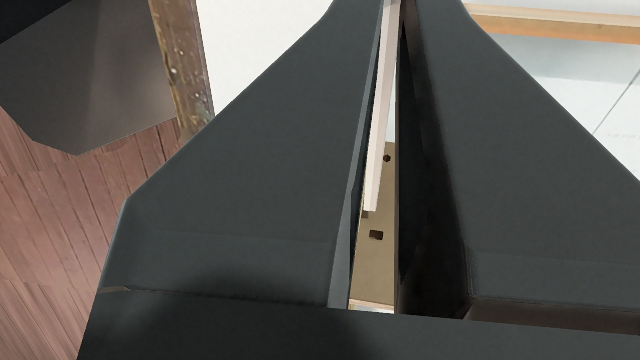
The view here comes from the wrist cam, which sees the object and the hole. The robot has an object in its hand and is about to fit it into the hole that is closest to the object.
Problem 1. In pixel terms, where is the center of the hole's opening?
[376, 234]
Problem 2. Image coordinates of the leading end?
[369, 207]
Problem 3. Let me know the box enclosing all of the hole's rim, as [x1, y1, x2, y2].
[368, 229, 383, 240]
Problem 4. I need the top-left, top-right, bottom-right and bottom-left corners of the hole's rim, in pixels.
[369, 229], [383, 231], [382, 240], [368, 238]
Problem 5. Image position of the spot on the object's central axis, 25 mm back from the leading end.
[372, 184]
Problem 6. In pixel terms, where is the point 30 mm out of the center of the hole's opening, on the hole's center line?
[380, 215]
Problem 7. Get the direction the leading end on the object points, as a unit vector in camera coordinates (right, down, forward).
[0.05, 0.41, 0.91]
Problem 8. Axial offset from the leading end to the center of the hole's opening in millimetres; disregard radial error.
14 mm
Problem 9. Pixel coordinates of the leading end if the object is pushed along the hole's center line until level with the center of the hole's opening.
[368, 217]
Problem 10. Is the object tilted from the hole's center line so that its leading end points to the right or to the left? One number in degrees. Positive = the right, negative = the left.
1
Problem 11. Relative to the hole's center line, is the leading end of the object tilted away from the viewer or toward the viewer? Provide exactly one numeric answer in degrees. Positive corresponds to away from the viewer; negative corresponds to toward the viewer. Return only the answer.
-3
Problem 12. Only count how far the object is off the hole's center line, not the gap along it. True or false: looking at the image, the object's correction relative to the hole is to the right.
True
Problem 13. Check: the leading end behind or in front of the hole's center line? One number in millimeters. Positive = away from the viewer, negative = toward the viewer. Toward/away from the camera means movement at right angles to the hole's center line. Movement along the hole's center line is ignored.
7
